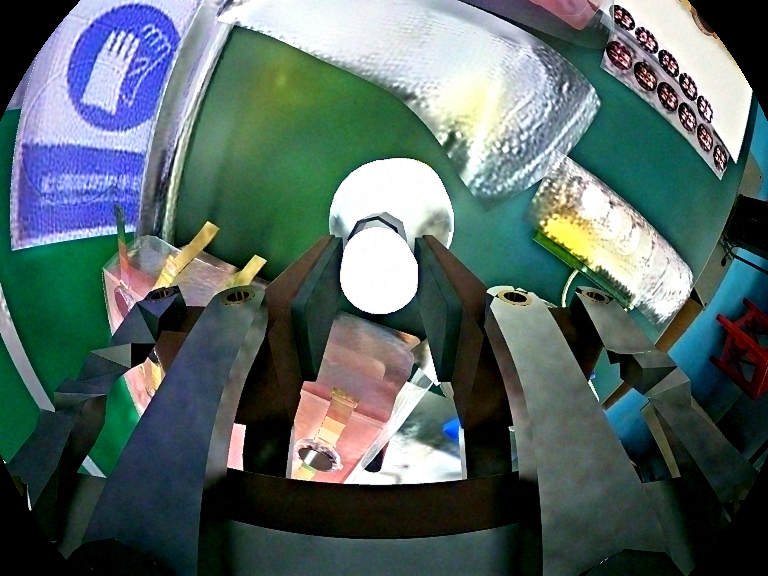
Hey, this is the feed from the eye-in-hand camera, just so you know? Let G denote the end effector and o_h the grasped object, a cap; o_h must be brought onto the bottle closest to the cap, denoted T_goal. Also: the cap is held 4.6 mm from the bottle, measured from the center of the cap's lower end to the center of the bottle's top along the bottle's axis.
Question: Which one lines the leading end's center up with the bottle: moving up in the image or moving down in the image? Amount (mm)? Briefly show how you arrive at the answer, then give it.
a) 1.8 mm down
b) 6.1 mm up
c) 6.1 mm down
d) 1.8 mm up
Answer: Leading end at (377, 261), bottle at (374, 244)
Gap along the axis ≈ 4.6 mm
Pushed straight on, it lands at (379, 258)
Its miss has a component of 14.1 px down in the image
Scale that way ≈ 2.32 px/mm
Offset = 14.1 / 2.32 = 6.1 mm
Final answer: b
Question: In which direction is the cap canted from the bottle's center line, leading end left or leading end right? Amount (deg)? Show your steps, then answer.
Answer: Leading end at (377, 261)
10 mm back along its center line: (377, 269)
If it were straight, that would be at (370, 269)
The difference has a component of 6.2 px right
At about 2.62 px/mm, that's 6.2 / 2.62 = 2.4 mm
Its back end leans asin(2.4 / 10) = 14° that way, so its leading end points left
Final answer: Left, 14°
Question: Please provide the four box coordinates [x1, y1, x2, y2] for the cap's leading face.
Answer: [342, 227, 411, 293]
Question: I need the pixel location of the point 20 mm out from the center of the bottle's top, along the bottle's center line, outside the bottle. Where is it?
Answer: (359, 257)
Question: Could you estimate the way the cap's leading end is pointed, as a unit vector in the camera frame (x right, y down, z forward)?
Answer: [-0.02, -0.39, 0.92]
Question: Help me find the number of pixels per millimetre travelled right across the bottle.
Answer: 2.3
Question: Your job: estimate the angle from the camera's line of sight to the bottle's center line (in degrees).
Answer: 20°
